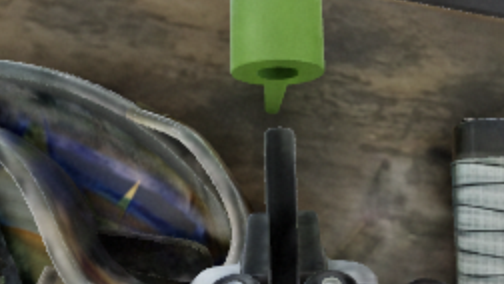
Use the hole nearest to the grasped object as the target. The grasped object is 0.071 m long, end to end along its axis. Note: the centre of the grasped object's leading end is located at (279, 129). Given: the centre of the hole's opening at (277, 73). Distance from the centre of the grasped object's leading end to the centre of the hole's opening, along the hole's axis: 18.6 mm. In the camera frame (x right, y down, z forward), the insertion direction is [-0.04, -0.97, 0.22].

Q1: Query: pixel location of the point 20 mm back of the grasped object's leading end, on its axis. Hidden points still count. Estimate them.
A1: (281, 191)

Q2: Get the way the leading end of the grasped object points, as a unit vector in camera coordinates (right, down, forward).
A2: [-0.04, -0.97, 0.26]

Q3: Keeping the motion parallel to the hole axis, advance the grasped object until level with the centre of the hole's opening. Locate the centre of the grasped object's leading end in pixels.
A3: (277, 75)

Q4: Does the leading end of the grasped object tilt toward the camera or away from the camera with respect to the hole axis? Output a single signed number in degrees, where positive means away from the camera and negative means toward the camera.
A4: 2

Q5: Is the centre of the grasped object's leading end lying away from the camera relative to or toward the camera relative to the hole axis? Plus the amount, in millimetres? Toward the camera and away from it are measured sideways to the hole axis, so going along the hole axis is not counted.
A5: Unclear from this view: probably between 0.0 mm and 11.0 mm away. I'd look again from closer, or from another side.

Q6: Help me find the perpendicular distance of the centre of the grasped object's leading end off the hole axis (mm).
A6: 2.7
